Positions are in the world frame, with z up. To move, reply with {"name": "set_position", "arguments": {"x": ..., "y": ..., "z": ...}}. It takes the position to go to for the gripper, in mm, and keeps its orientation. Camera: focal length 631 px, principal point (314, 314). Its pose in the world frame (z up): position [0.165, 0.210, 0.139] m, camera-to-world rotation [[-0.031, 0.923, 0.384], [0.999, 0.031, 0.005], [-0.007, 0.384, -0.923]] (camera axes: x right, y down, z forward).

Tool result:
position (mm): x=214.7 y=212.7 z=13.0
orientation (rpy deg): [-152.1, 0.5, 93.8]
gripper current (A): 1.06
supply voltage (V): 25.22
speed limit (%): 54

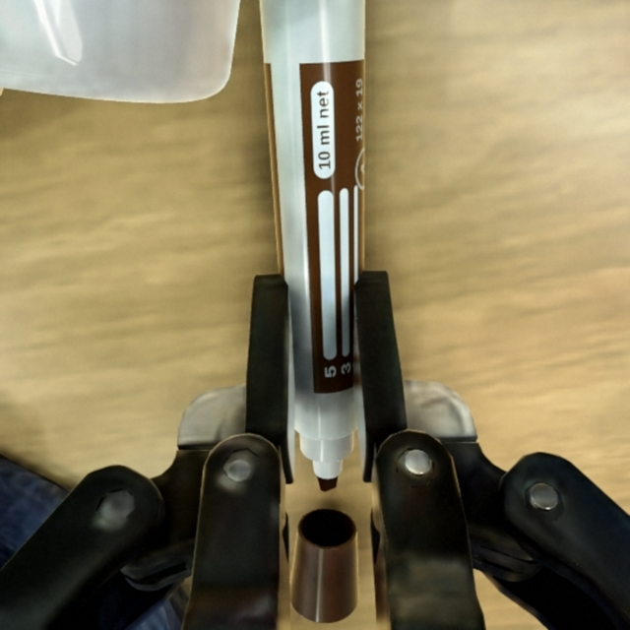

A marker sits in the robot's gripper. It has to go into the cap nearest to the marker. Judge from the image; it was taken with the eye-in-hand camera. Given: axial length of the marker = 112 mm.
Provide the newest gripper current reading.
1.06 A
